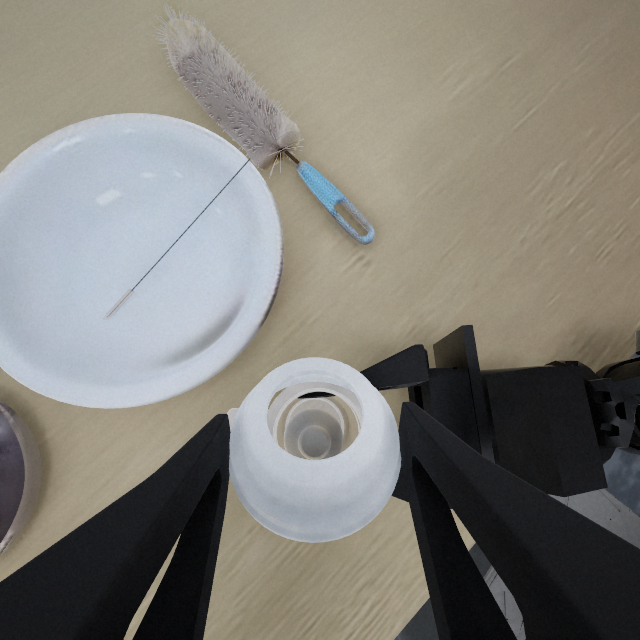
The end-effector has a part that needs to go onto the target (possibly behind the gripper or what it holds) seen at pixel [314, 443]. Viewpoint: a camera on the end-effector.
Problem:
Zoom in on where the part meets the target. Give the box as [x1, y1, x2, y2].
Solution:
[130, 330, 410, 610]
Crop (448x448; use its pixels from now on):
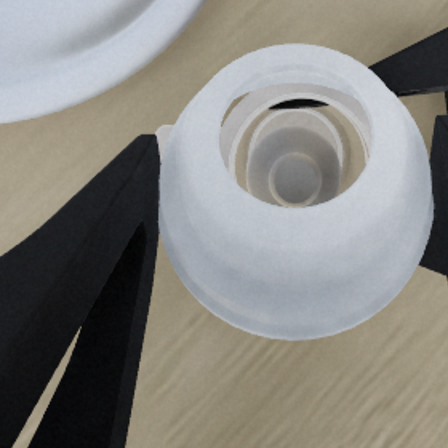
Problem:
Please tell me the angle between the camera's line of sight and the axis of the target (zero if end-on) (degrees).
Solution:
5 deg
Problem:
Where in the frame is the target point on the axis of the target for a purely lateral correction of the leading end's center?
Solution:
(297, 190)
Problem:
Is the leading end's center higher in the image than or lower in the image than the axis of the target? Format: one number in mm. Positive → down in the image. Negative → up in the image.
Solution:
-1
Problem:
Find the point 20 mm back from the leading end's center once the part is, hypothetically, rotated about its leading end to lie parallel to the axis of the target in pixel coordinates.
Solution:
(298, 199)
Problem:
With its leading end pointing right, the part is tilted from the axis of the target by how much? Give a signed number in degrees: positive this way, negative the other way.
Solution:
1
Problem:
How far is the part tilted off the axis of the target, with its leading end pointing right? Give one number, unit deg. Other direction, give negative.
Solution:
1
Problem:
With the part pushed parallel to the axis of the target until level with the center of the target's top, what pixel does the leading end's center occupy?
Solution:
(293, 178)
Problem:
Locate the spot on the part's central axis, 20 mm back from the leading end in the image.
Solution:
(296, 140)
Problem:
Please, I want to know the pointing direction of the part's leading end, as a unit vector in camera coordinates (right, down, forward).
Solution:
[-0.01, 0.65, 0.76]
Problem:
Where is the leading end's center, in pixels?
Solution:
(295, 187)
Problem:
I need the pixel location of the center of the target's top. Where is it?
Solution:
(295, 181)
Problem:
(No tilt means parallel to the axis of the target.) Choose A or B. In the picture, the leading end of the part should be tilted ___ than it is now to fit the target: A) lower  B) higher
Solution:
B
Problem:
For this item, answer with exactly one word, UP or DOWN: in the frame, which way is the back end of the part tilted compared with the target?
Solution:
UP
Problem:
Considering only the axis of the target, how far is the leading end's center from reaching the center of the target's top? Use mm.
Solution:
Can't tell exactly from nearly end-on: about 12 to 27 mm. A look from the side would help.
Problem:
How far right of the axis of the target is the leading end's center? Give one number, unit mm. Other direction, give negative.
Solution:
0
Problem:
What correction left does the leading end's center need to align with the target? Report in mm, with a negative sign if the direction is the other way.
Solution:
0
